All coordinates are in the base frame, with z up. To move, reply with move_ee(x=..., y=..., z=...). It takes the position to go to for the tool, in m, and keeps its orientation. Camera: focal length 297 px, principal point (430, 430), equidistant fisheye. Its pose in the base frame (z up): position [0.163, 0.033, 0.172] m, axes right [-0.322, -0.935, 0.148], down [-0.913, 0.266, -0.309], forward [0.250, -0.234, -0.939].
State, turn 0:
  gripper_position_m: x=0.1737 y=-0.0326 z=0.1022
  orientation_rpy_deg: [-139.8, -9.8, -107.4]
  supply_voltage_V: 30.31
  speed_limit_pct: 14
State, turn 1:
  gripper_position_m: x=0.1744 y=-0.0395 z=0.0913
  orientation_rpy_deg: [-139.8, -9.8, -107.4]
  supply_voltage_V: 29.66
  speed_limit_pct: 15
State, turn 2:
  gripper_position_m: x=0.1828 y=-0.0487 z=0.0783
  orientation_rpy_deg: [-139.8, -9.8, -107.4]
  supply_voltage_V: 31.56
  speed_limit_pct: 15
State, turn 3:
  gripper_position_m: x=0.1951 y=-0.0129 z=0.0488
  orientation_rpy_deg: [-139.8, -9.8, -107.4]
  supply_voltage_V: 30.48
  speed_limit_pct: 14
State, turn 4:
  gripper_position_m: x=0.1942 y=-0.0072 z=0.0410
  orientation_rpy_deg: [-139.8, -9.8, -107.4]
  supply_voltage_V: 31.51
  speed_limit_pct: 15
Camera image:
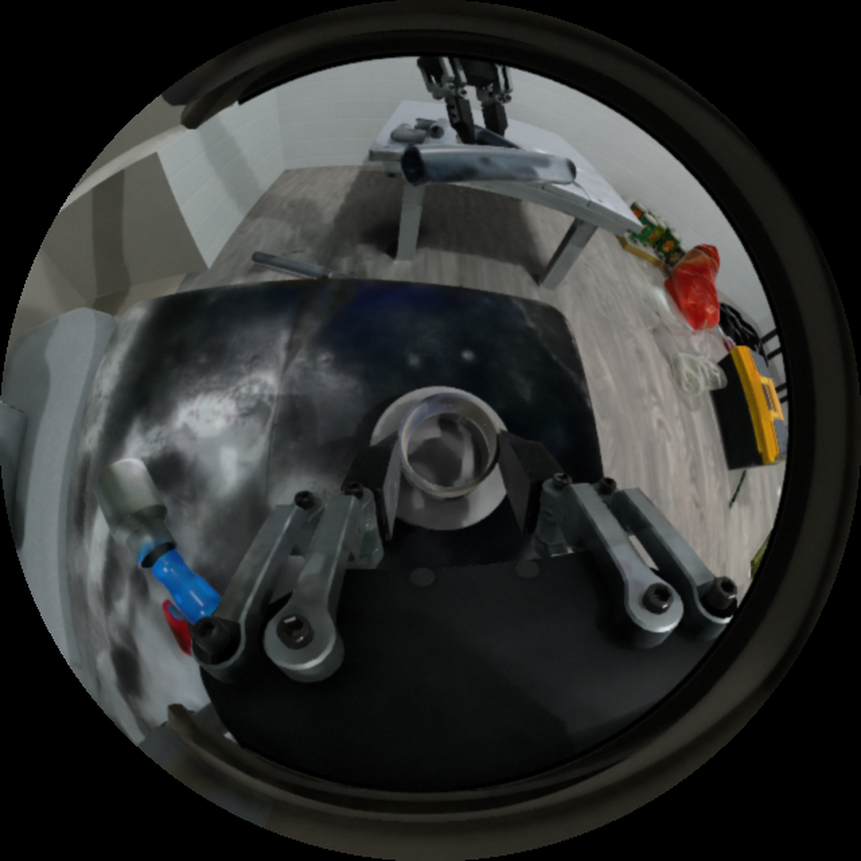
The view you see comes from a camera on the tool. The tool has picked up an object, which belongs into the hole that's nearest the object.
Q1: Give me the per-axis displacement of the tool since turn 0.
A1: x=0.0205 y=0.0254 z=-0.0612
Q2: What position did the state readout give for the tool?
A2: x=0.1942 y=-0.0072 z=0.0410
